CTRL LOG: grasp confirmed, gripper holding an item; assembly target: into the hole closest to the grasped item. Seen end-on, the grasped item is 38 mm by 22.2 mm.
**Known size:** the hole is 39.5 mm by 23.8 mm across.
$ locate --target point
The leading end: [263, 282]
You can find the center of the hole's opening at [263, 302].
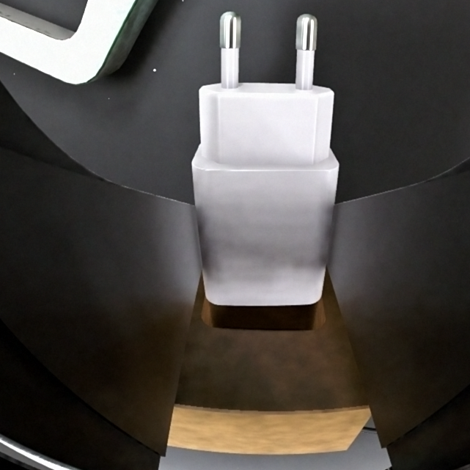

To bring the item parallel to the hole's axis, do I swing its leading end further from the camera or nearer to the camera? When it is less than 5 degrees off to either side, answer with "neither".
neither
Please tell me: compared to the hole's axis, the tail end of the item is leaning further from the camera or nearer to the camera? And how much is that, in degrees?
Further, 1 degree
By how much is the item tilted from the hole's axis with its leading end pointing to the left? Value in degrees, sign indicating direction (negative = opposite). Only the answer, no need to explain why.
-1
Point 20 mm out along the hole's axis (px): [265, 258]
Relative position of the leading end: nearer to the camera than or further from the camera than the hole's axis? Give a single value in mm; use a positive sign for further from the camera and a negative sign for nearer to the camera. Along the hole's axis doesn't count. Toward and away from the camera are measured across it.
6.4
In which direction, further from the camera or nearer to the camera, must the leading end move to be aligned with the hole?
Nearer
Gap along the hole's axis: 3.5 mm
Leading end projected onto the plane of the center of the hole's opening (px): [263, 289]
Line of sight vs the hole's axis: 42 degrees
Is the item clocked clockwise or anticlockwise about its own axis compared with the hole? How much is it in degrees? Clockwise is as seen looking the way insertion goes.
Anticlockwise, 2 degrees
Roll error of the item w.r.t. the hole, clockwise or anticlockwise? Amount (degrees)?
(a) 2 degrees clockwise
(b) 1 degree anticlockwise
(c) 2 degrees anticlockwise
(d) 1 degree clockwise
c
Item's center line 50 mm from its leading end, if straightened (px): [268, 145]
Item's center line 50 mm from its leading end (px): [265, 144]
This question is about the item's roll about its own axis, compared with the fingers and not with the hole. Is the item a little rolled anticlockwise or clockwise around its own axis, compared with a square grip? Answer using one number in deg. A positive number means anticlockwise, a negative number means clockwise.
0
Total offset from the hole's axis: 6.4 mm
